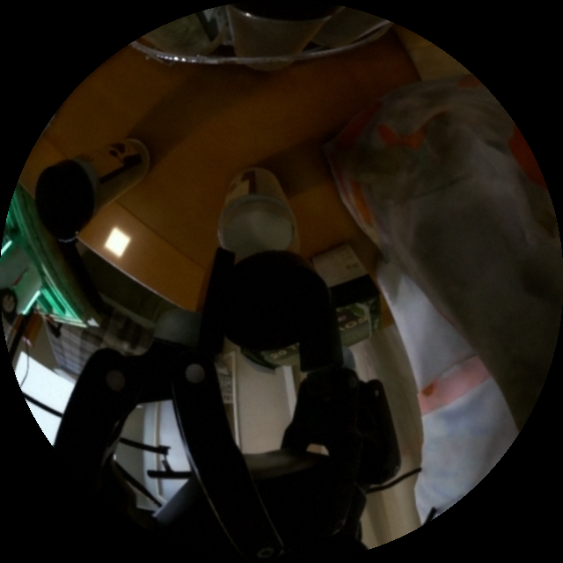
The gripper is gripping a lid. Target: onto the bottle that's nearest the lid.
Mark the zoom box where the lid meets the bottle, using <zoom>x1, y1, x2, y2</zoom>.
<zoom>120, 140, 370, 390</zoom>
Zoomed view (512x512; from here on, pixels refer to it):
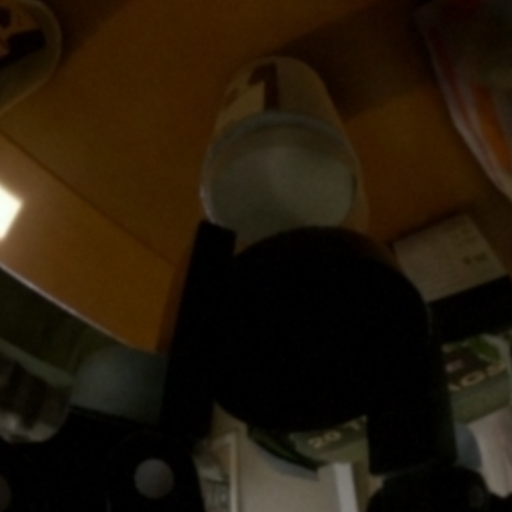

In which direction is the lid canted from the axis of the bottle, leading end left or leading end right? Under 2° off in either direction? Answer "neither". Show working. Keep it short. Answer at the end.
Leading end at [308, 323]
10 mm back along its center line: [319, 356]
If it were straight, that would be at [313, 362]
The difference has a component of 6.4 px right
At about 5.19 px/mm, that's 6.4 / 5.19 = 1.2 mm
Its back end leans asin(1.2 / 10) = 7° that way, so its leading end points left
Answer: left

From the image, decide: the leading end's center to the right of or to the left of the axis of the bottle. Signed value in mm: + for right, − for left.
2.9

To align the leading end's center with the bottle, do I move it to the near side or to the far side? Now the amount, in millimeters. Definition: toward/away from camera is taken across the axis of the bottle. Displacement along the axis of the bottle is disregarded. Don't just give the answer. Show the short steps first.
Leading end at [308, 323], bottle at [282, 194]
Gap along the axis ≈ 35.0 mm
Pushed straight on, it lands at [296, 225]
Its miss has a component of 32.5 px to the far side
Scale that way ≈ 3.13 px/mm
Offset = 32.5 / 3.13 = 10.4 mm
Answer: 10.4 mm to the near side

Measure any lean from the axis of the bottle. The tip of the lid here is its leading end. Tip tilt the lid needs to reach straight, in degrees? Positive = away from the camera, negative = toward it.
-9°

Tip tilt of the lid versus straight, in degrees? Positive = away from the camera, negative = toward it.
+9°

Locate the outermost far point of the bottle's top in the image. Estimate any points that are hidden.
[289, 257]

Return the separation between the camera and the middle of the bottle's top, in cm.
10.4 cm

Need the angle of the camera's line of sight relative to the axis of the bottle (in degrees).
31

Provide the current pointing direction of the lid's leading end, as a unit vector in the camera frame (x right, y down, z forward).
[-0.25, -0.56, 0.79]

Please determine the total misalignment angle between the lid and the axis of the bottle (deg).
12
